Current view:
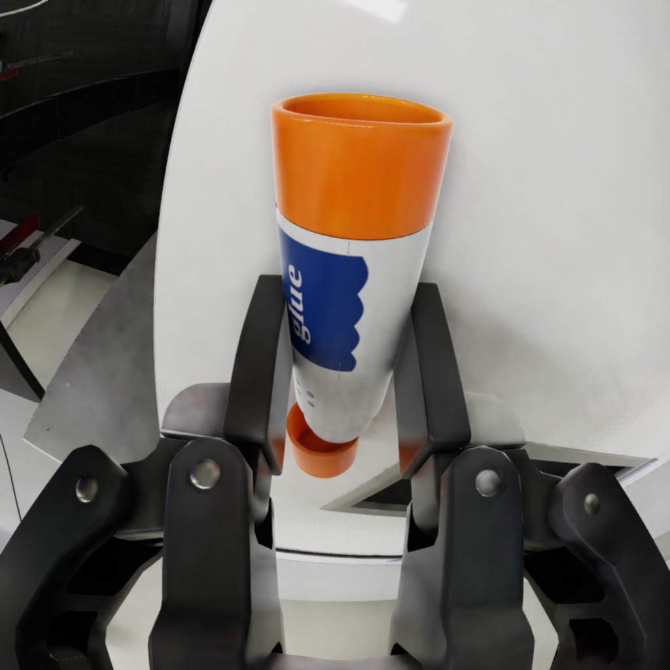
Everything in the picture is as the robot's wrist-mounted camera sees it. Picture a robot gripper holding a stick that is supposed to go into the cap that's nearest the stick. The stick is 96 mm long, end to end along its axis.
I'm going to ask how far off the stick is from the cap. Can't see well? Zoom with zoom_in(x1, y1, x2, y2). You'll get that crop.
zoom_in(180, 170, 500, 490)
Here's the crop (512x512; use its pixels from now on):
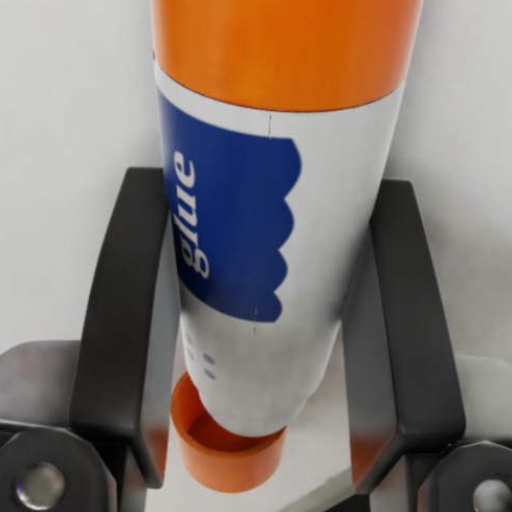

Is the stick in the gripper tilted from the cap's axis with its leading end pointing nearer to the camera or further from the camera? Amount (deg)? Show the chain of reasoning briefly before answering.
If it were straight, the stick would be seen about 30° from end-on
It's seen about 26° from end-on
Its back end leans 30 - 26 = 4° nearer to the camera, so its leading end points further from the camera
Final answer: further, 4°

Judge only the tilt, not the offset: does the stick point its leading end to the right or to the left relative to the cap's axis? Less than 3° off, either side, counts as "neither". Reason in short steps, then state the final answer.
Leading end at (252, 392)
50 mm back along its center line: (266, 233)
If it were straight, that would be at (260, 216)
The difference has a component of 5.3 px to the right
At about 6.94 px/mm, that's 5.3 / 6.94 = 0.8 mm
Its back end leans asin(0.8 / 50) = 1° that way, so its leading end points to the left
Final answer: neither
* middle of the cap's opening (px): (230, 403)
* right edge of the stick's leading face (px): (300, 393)
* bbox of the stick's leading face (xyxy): [204, 351, 300, 436]
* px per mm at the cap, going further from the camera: 3.8
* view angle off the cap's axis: 29°
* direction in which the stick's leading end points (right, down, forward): [-0.03, 0.65, 0.76]
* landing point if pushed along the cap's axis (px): (252, 402)
